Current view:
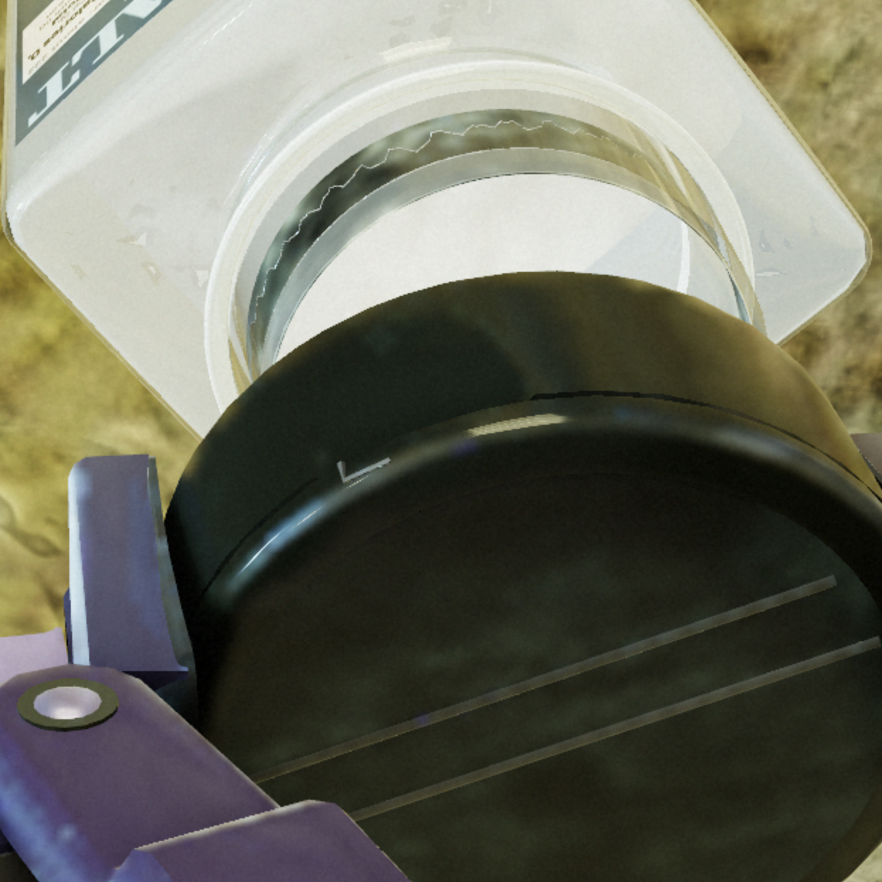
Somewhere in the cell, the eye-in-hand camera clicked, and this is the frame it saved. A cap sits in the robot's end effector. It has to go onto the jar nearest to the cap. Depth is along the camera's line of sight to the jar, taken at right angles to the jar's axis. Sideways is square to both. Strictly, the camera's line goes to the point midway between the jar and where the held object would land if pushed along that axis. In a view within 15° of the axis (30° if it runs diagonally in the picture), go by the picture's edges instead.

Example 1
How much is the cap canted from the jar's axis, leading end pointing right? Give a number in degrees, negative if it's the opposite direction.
3
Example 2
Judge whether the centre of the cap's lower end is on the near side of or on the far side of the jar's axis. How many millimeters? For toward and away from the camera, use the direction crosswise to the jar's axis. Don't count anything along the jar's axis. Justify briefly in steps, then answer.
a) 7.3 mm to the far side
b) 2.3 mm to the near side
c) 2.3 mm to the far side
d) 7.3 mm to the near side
Leading end at (505, 568), jar at (512, 398)
Gap along the axis ≈ 35.4 mm
Pushed straight on, it lands at (426, 359)
Its miss has a component of 67.9 px to the near side
Scale that way ≈ 9.26 px/mm
Offset = 67.9 / 9.26 = 7.3 mm
Final answer: d
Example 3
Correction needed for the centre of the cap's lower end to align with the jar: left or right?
right
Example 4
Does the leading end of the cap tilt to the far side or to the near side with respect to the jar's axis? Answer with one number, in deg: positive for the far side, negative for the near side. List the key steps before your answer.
Leading end at (505, 568)
10 mm back along its center line: (531, 653)
If it were straight, that would be at (534, 643)
The difference has a component of 9.3 px to the far side
At about 11.13 px/mm, that's 9.3 / 11.13 = 0.8 mm
Its tail end leans asin(0.8 / 10) = 5° that way, so its leading end points to the near side
Final answer: -5
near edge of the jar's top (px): (423, 180)
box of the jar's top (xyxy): [255, 159, 768, 613]
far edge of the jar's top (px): (592, 596)
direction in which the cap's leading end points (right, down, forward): [-0.01, -0.50, 0.87]
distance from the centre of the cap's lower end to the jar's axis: 9.5 mm
